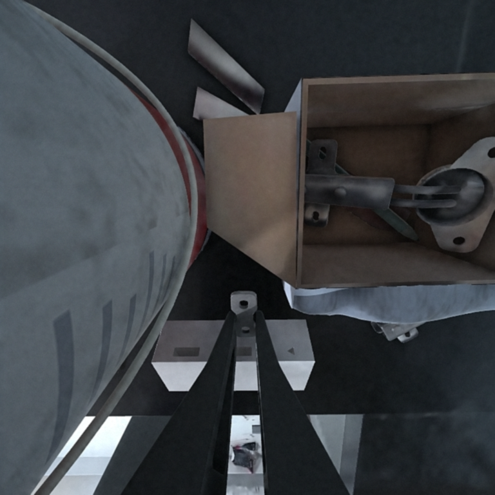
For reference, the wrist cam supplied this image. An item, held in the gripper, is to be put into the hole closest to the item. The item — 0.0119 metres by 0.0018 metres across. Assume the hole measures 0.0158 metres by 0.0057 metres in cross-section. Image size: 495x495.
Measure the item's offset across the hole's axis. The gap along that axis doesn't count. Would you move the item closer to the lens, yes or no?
No
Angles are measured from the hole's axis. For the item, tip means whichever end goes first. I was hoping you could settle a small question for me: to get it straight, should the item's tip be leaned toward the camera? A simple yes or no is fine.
Yes
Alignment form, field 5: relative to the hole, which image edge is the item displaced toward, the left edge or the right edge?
Right edge
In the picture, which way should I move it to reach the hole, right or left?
left
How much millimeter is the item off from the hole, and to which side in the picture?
4.7 mm to the right
